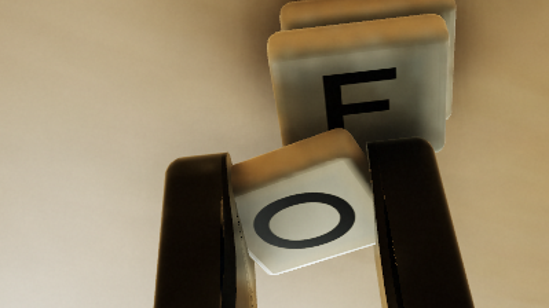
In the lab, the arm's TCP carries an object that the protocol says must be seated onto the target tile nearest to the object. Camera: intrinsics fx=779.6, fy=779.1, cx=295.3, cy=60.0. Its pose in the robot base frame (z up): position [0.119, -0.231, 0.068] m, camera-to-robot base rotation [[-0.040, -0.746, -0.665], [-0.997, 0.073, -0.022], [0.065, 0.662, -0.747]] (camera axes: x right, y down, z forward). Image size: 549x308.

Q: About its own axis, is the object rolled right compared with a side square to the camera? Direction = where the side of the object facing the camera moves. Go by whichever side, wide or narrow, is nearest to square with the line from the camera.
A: No
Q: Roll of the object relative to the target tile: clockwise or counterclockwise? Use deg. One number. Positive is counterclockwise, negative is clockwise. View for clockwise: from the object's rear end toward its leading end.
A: 19.9
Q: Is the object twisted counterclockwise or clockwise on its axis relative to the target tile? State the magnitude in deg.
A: Counterclockwise, 19.9 degrees
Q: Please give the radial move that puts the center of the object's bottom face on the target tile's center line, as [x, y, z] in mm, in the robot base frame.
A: [12.3, -7.1, 0.0]
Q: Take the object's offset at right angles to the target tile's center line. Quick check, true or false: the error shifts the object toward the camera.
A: False
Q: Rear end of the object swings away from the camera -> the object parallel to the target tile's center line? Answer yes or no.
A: No
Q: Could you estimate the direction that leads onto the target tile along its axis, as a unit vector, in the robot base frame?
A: [0.00, 0.00, -1.00]
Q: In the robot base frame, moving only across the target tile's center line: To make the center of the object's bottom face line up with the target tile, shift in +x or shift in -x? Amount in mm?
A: +x, 12.3 mm
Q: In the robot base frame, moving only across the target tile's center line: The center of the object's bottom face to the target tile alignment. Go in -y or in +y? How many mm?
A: -y, 7.1 mm
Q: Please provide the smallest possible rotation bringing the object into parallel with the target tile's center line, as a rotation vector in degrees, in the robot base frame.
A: [0, 3, 0]
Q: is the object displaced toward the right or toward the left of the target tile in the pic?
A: toward the left
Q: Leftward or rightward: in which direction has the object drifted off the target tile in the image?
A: Leftward
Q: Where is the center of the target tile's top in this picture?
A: (363, 108)
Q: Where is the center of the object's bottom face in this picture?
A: (302, 192)
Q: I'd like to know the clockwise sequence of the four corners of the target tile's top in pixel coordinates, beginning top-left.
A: (266, 54), (453, 32), (447, 156), (286, 174)
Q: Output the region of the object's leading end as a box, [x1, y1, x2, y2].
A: [192, 120, 404, 252]
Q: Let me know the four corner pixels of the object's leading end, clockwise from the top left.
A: (192, 174), (345, 120), (404, 208), (267, 252)
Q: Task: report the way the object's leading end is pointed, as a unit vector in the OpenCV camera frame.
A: [-0.06, -0.70, 0.72]
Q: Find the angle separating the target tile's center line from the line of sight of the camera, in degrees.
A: 45.9 degrees
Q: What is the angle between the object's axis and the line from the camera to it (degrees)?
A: 53.9 degrees
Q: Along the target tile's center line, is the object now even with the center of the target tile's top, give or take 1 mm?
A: Yes
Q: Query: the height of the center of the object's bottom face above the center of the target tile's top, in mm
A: 1.0 mm
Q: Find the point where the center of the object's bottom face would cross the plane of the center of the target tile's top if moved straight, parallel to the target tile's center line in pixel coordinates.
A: (302, 186)
